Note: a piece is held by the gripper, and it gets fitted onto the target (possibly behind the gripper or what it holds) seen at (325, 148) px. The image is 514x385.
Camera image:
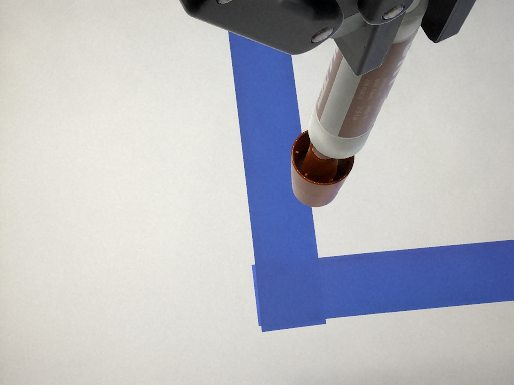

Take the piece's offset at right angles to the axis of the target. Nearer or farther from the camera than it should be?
farther
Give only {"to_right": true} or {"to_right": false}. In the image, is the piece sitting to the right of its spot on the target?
{"to_right": true}
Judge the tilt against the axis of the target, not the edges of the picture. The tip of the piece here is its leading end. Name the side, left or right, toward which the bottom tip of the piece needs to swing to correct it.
right
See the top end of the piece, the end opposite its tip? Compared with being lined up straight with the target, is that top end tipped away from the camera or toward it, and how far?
Toward the camera, 3 degrees.
